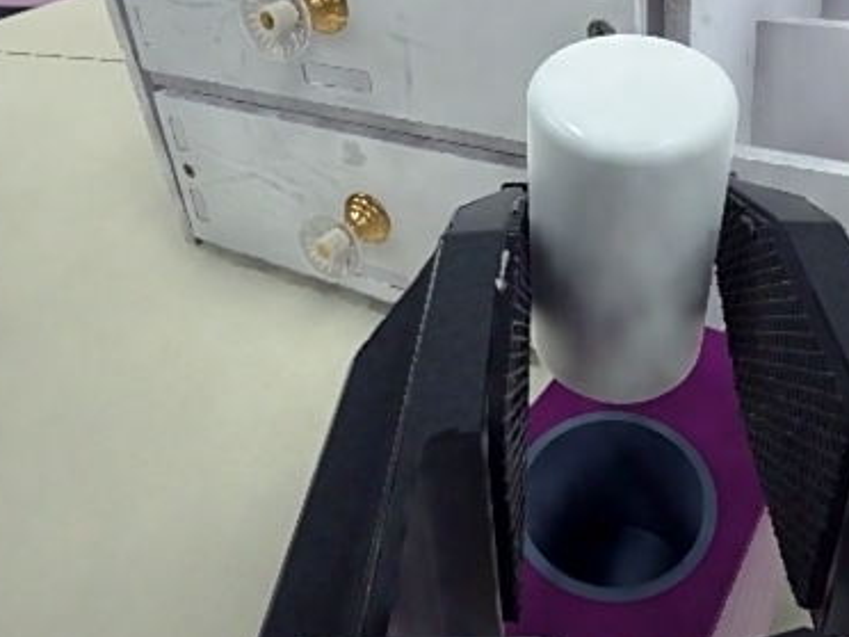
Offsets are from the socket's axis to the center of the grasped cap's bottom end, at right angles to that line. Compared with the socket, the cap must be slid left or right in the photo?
Left

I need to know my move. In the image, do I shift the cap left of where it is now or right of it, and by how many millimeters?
Left of it, 2 mm

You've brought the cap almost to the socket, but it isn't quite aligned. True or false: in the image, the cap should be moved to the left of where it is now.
True

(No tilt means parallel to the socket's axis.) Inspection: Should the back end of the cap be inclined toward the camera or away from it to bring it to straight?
The back end should be inclined 11° away from the camera.

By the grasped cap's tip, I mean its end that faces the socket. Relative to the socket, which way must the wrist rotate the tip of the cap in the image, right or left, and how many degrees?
Right, 4 degrees

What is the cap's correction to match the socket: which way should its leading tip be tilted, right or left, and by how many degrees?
Right, 4 degrees

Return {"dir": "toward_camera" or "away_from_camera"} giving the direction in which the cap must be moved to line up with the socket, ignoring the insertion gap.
{"dir": "toward_camera"}

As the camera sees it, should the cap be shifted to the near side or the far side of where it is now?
the near side

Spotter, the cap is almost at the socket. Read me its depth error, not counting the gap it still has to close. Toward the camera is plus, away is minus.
-12 mm
